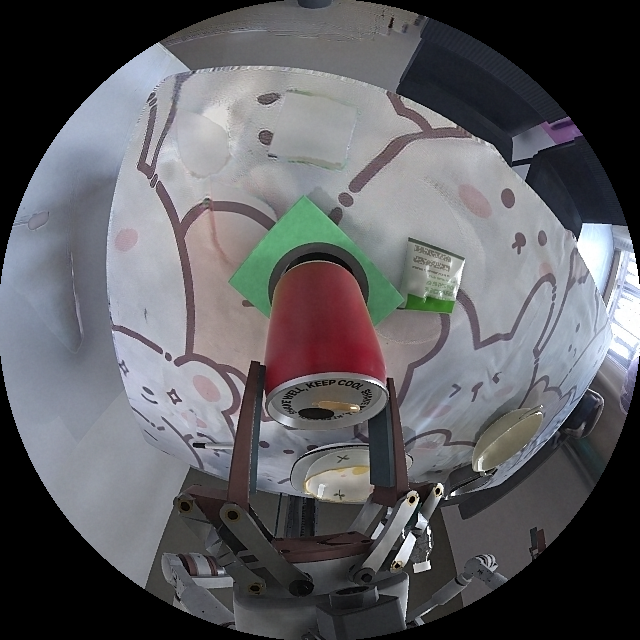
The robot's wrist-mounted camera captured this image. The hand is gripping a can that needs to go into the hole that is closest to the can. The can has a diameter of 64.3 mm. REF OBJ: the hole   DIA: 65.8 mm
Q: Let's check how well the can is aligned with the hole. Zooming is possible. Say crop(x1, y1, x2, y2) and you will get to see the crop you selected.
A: crop(180, 220, 430, 470)
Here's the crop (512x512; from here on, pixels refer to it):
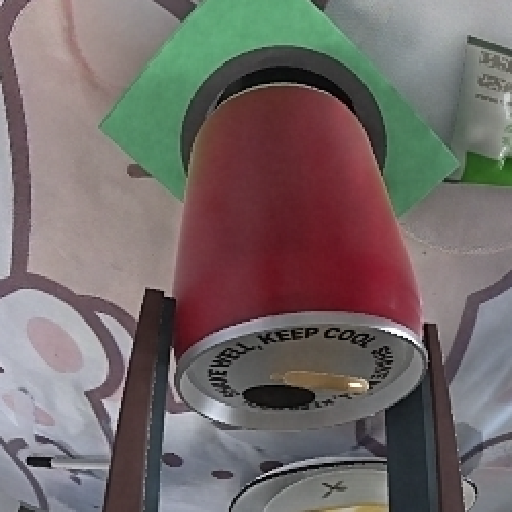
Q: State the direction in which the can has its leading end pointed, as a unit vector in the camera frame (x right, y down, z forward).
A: [-0.07, -0.67, 0.74]
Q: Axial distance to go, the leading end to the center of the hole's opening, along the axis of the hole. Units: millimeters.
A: Unclear from this far: roughly 6 to 25 mm. A closer look would help.
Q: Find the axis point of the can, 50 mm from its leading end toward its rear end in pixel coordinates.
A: (290, 264)
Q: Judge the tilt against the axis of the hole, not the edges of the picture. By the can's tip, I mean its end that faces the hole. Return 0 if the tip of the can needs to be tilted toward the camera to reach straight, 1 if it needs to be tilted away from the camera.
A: 1
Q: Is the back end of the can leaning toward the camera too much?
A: No
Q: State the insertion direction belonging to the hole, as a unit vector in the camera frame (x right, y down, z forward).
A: [0.02, -0.40, 0.92]
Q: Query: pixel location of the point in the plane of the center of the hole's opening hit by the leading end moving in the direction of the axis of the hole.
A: (281, 149)
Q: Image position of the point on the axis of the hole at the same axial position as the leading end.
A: (282, 159)
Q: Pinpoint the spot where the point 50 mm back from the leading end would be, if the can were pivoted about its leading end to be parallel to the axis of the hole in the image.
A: (273, 217)
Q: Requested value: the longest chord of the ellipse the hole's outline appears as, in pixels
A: 167 px
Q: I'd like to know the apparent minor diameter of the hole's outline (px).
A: 159 px
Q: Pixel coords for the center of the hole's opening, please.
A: (283, 150)
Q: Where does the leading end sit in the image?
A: (280, 158)
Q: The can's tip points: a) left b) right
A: a
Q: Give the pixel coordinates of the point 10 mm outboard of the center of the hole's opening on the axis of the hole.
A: (282, 158)
